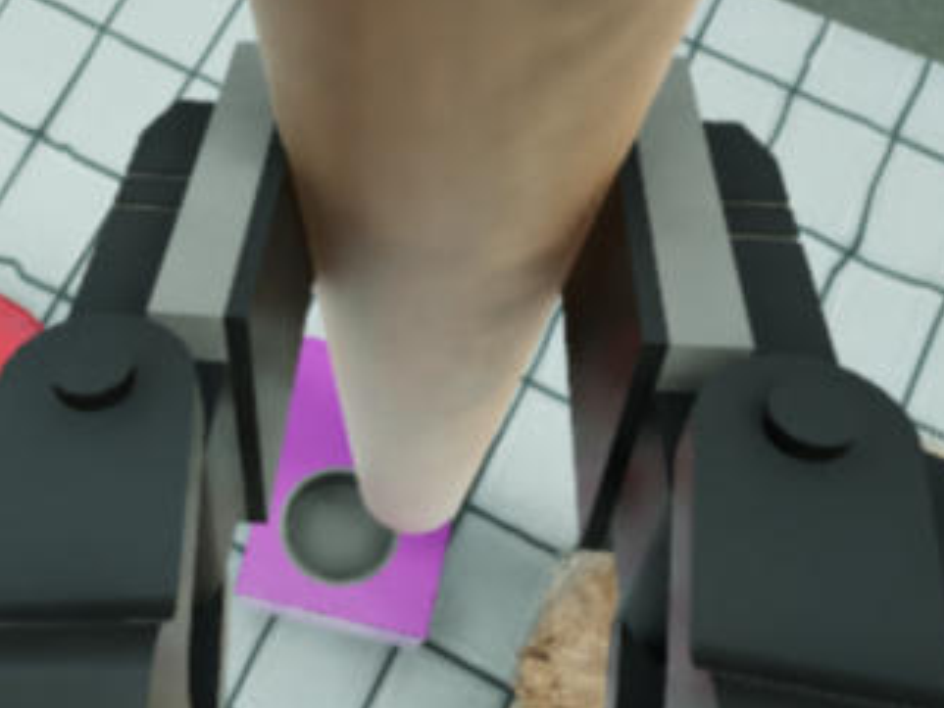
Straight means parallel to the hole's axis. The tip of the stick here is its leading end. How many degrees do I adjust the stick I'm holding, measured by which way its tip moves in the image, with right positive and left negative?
-5°
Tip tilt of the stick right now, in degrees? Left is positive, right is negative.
-5°
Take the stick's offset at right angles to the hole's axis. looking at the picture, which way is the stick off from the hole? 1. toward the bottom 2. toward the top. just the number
2
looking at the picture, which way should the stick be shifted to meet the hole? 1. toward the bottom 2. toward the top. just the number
1
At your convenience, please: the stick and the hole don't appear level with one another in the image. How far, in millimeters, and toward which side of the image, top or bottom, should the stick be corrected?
Toward the bottom, 6.9 mm
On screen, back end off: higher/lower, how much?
Lower, 4°
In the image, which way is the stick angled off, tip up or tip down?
Tip up
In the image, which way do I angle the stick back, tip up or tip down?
Tip down
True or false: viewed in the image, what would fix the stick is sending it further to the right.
False
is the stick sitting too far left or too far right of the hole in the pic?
too far right
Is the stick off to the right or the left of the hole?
It's off to the right.
